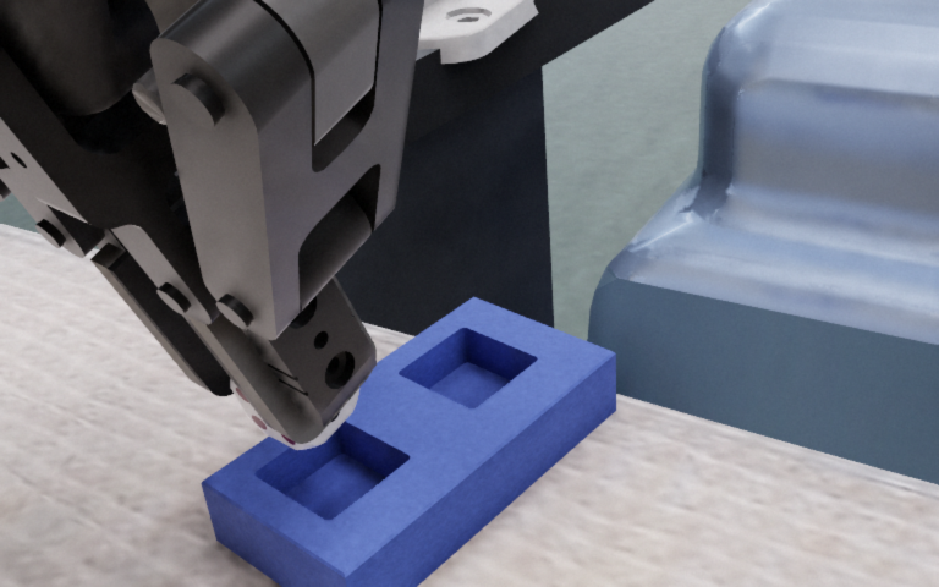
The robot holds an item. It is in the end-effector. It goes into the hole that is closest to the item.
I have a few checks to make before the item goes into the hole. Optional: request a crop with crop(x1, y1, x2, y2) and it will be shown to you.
crop(170, 287, 470, 587)
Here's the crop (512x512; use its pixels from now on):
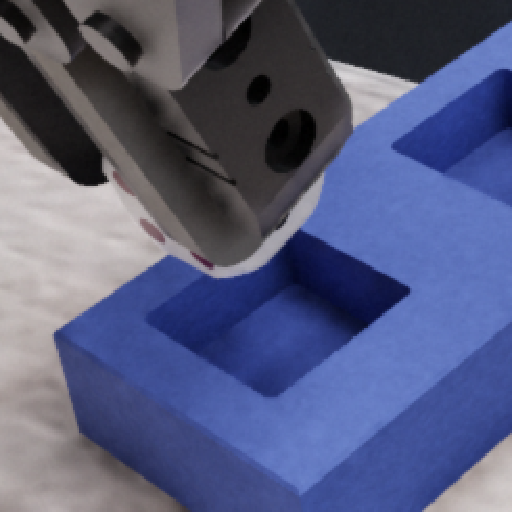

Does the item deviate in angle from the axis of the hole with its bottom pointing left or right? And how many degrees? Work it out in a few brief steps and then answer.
Bottom at [239, 215]
10 mm back along its center line: [208, 155]
If it were straight, that would be at [225, 141]
The difference has a component of 19.2 px left
At about 9.54 px/mm, that's 19.2 / 9.54 = 2.0 mm
Its upper end leans asin(2.0 / 10) = 12° that way, so its bottom points right
Final answer: 12° right

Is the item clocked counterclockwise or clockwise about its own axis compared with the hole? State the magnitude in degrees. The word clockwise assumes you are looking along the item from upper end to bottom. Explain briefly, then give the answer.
Across its bottom, its midline runs from [190, 267] to [287, 165]
Matched to the hole, that would run from [189, 267] to [288, 166]
So it's rolled about 2° counterclockwise
Final answer: 2° counterclockwise

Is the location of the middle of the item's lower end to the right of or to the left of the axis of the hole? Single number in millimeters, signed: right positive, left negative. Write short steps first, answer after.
Bottom at [239, 215], hole at [277, 304]
Gap along the axis ≈ 11.2 mm
Pushed straight in, it lands at [255, 294]
Its miss has a component of 19.8 px left
Scale that way ≈ 9.03 px/mm
Offset = 19.8 / 9.03 = 2.2 mm
Final answer: -2.2

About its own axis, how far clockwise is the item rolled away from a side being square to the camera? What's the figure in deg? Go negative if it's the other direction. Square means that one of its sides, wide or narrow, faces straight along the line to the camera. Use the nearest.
-26

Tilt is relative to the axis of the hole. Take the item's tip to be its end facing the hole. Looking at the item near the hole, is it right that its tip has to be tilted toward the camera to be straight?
Yes

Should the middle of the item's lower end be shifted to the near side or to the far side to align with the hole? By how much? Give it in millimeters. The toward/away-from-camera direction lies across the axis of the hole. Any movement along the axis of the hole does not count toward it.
2.6 mm to the near side
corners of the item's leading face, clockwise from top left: [238, 142], [338, 189], [241, 295], [141, 241]
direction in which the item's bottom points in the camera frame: [0.24, 0.71, 0.66]
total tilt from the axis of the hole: 14°
